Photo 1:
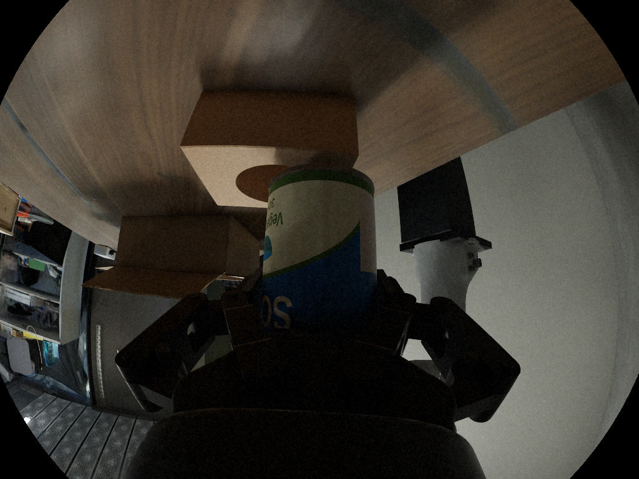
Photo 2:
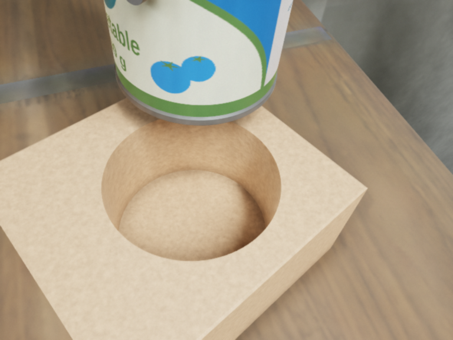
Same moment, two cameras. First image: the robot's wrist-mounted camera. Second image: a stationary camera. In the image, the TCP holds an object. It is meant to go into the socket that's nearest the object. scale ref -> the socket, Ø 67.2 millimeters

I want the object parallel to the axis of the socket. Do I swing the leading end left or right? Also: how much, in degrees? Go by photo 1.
1° right
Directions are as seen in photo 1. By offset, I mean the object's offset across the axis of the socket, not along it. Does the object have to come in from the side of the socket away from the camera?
No
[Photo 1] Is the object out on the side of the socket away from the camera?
No
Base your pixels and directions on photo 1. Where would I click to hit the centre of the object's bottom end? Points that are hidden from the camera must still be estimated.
(321, 190)
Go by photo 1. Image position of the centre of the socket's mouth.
(278, 187)
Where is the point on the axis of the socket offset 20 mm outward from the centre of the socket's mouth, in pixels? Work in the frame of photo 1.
(275, 211)
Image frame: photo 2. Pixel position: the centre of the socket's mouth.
(192, 177)
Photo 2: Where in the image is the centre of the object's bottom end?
(197, 67)
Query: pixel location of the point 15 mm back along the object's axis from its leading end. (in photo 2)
(198, 36)
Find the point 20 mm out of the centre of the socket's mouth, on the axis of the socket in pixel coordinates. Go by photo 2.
(192, 142)
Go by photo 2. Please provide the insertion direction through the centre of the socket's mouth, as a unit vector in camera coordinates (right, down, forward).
[-0.06, 0.60, 0.80]
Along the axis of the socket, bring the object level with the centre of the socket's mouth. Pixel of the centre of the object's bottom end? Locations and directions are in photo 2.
(197, 97)
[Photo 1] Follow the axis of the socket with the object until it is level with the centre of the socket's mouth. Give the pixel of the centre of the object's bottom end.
(322, 168)
